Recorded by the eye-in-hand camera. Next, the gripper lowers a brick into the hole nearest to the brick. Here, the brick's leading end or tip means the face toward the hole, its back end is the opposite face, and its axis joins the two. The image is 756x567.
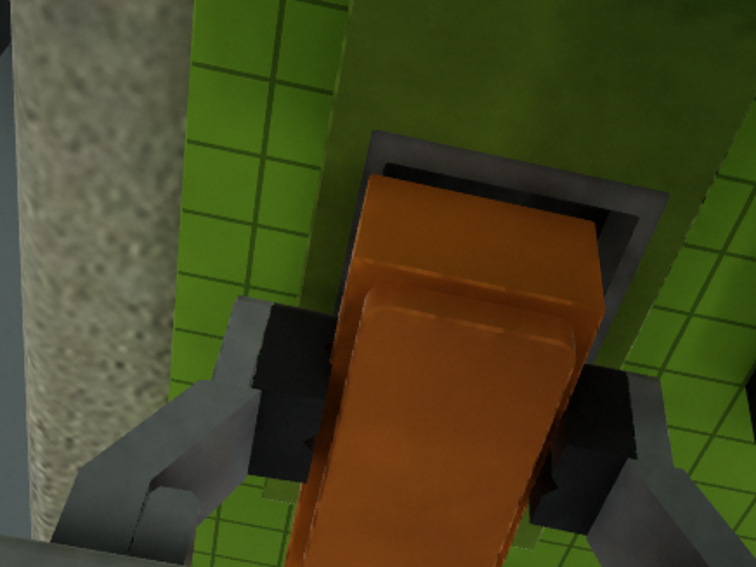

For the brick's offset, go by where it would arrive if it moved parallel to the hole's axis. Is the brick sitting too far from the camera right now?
No
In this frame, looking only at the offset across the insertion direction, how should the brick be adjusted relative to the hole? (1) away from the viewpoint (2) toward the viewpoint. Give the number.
1
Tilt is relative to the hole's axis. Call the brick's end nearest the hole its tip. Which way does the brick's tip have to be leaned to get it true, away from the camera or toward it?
Toward
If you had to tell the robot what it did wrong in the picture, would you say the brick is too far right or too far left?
I'd say it's too far left.
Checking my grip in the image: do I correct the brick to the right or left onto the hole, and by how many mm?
Right, 3.8 mm
